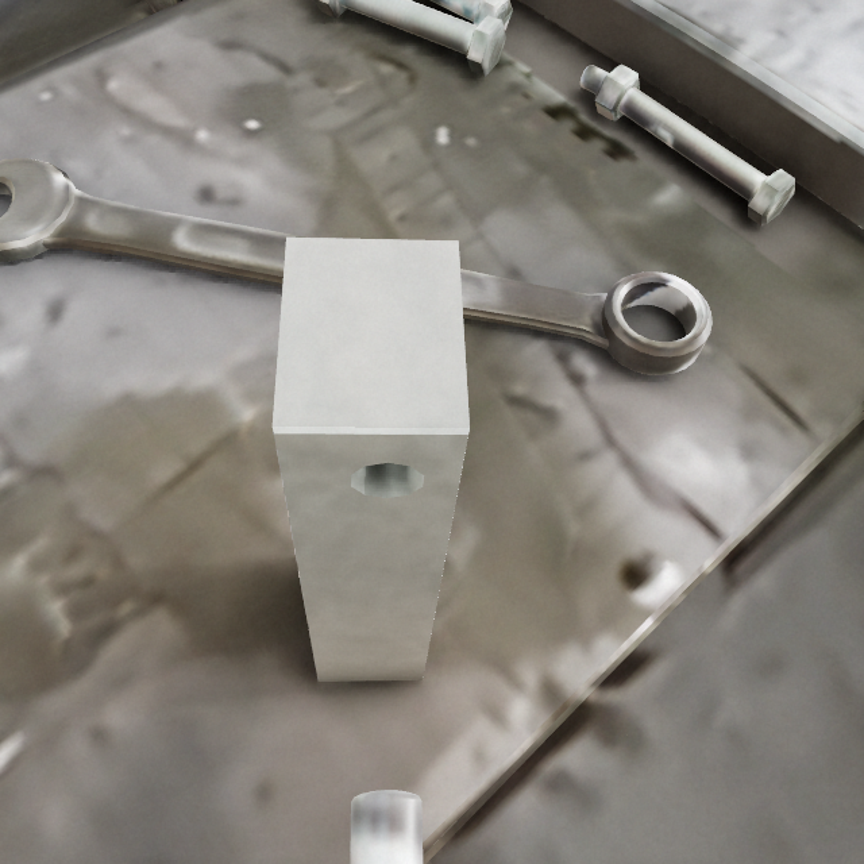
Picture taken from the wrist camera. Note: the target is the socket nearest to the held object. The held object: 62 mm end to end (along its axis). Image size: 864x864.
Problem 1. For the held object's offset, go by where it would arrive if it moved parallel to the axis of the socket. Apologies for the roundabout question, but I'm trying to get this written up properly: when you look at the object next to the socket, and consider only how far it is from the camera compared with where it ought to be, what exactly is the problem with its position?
It's too far from the camera

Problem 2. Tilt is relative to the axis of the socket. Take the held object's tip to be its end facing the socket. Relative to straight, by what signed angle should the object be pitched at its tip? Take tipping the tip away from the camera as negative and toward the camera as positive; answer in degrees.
-4.7°

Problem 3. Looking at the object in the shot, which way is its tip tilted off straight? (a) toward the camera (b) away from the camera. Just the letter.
a
